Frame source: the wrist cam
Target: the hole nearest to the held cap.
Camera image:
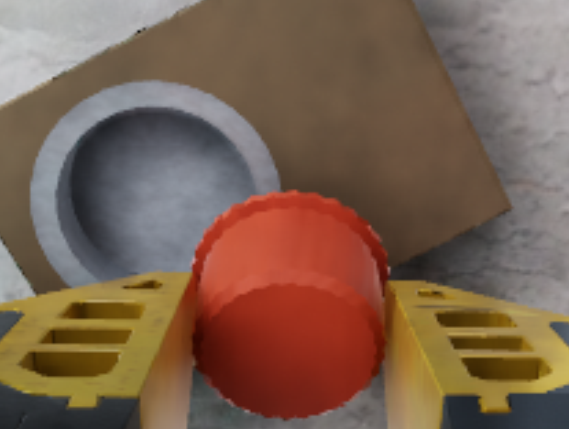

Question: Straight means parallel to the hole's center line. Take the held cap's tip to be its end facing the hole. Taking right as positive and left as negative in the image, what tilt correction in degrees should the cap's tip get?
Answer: 5°
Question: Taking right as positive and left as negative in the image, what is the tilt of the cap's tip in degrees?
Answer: -5°
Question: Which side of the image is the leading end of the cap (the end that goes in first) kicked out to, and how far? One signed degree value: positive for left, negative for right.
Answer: 5°
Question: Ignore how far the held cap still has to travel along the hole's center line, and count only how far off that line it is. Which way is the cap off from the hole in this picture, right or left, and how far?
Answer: Right, 25.1 mm
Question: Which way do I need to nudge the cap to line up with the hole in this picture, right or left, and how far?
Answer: Left, 25.1 mm
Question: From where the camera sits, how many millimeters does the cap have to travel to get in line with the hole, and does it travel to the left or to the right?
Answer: 25.1 mm, to the left
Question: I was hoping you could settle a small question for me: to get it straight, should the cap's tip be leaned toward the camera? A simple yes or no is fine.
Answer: No
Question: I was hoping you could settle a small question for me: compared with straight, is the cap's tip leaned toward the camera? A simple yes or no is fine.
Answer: Yes
